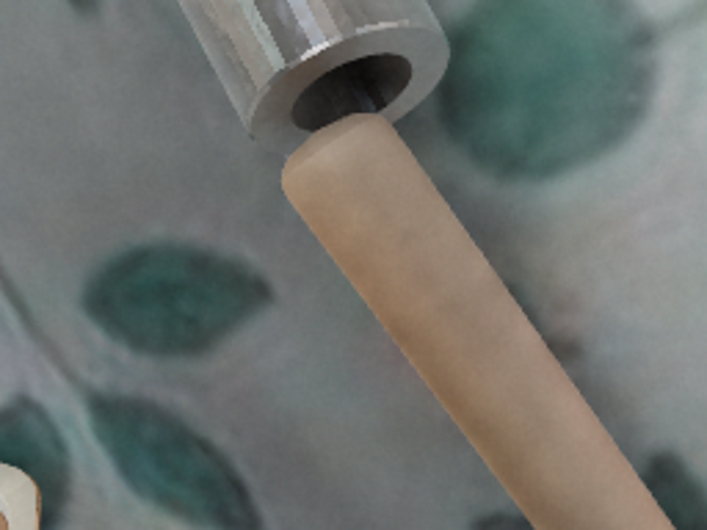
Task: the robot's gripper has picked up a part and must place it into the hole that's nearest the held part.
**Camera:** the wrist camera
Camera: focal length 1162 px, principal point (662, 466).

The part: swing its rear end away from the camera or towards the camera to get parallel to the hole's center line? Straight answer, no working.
Towards
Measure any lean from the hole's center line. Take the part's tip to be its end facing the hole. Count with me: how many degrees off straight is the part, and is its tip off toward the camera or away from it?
19 degrees, toward the camera.
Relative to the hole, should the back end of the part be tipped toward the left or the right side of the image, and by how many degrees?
Toward the left side, 8 degrees
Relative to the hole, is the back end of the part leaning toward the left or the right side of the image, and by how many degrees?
Toward the right side, 8 degrees
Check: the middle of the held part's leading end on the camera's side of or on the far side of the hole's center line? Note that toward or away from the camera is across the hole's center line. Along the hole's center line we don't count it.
Camera's side
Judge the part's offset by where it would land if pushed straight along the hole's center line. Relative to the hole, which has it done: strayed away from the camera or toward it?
toward
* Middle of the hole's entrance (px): (352, 94)
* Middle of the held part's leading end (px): (317, 130)
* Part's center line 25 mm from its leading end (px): (436, 294)
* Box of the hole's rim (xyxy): [291, 53, 412, 131]
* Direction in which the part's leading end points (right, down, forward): [-0.54, -0.79, -0.29]
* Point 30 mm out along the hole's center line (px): (461, 297)
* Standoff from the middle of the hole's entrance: 3.2 mm
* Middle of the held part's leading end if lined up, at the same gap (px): (364, 115)
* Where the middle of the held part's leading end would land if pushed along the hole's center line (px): (305, 108)
